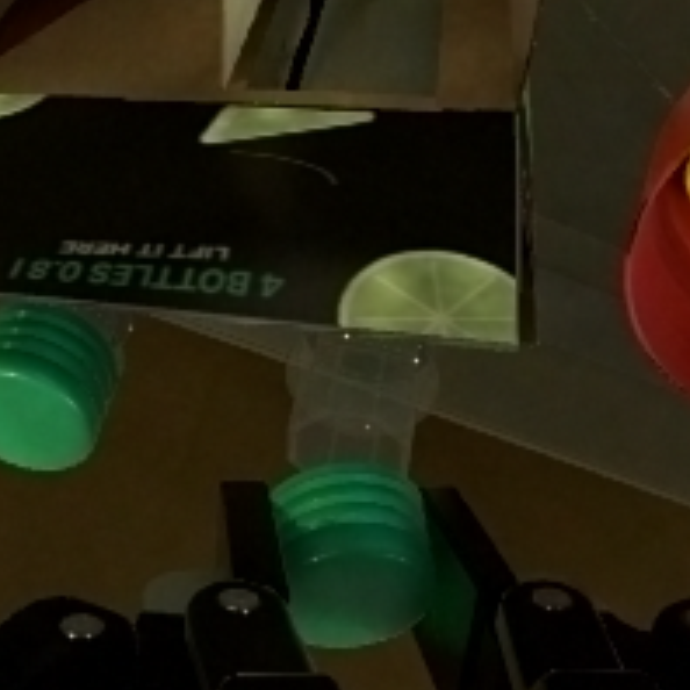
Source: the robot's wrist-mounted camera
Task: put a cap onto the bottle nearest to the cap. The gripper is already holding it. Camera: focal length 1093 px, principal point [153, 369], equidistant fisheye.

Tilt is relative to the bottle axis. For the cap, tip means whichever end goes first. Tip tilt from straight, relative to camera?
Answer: 4° away from the camera.
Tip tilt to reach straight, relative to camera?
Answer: 4° toward the camera.
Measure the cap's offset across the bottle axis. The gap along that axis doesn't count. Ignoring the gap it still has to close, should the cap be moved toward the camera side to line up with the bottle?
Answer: Yes
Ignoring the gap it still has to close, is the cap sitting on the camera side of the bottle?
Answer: No
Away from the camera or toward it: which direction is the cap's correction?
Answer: Toward the camera.
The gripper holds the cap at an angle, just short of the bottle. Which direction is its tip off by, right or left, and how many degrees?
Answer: Left, 14 degrees
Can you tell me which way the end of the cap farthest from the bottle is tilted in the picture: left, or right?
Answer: Right
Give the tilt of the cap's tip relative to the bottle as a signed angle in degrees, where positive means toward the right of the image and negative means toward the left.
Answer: -14°
